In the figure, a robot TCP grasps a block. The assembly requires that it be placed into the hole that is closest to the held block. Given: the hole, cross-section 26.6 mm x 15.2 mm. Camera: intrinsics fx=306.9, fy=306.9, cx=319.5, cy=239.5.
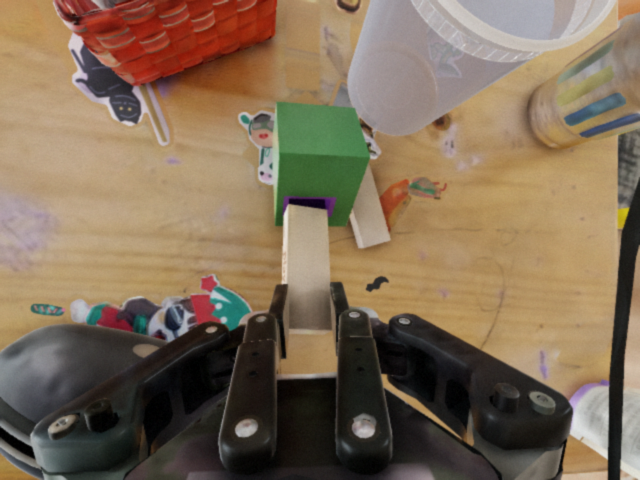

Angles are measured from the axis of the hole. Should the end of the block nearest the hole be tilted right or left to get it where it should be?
left

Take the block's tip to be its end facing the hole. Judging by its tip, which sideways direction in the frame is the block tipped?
Right

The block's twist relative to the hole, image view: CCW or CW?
CW

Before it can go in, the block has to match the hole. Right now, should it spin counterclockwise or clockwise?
counterclockwise

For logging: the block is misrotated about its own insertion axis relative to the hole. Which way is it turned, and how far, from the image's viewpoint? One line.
clockwise 8 degrees

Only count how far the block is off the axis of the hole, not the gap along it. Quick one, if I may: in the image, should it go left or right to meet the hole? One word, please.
right

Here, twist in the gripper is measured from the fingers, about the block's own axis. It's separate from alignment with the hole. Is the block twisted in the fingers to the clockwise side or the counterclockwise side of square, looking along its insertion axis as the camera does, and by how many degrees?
the clockwise side, 17 degrees

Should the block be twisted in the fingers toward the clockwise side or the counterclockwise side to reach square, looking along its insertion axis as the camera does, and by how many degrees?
the counterclockwise side, 17 degrees

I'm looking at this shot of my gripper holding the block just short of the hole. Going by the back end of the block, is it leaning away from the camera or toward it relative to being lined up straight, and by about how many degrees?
Away from the camera, 9°
